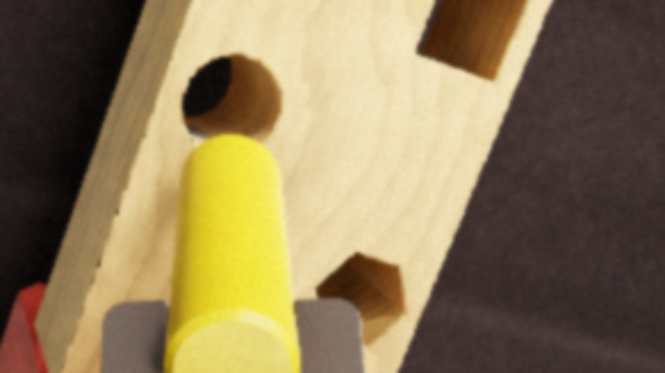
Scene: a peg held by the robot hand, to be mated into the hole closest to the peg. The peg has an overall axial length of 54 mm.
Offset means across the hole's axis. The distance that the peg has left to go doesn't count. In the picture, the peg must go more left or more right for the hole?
More right

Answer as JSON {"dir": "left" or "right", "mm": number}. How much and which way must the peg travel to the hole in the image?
{"dir": "right", "mm": 2}

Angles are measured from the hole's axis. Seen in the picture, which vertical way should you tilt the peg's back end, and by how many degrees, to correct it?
Up, 9°

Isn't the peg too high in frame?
No

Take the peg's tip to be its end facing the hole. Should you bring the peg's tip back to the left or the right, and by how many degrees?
The left, 15°

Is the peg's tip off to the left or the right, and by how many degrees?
The right, 15°

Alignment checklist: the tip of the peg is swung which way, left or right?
right
